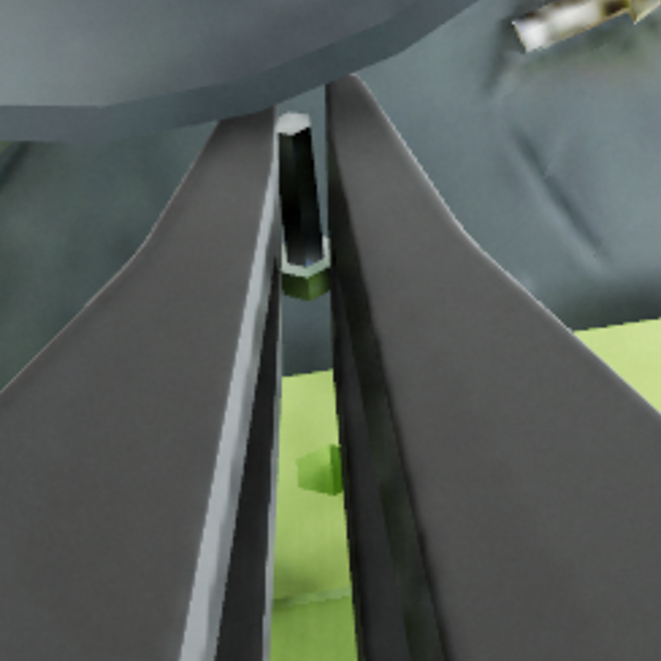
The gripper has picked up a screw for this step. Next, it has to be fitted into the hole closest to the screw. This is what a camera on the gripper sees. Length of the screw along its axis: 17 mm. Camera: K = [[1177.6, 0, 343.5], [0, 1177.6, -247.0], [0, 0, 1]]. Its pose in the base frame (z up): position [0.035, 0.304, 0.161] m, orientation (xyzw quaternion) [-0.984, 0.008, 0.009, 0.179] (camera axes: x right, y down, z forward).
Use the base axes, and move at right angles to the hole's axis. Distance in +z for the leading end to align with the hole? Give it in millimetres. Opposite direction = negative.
-0.6
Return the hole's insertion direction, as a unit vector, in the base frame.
[0.09, -0.90, -0.44]
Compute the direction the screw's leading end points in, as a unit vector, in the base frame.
[0.07, -0.83, -0.55]
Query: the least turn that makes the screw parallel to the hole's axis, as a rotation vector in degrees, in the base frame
[-8, -1, 1]
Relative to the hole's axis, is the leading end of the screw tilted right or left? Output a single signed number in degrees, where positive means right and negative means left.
0
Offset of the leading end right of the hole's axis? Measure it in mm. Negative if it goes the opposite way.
-0.2
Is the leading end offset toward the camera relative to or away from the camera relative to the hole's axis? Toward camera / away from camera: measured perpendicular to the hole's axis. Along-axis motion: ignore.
Toward
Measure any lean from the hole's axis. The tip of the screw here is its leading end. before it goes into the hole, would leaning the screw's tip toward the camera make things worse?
no
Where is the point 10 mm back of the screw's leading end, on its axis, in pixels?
[297, 187]
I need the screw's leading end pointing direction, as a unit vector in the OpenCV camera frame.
[0.09, 0.97, 0.23]
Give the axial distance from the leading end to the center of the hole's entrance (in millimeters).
19.3
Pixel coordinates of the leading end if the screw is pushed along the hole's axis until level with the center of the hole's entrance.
[330, 474]
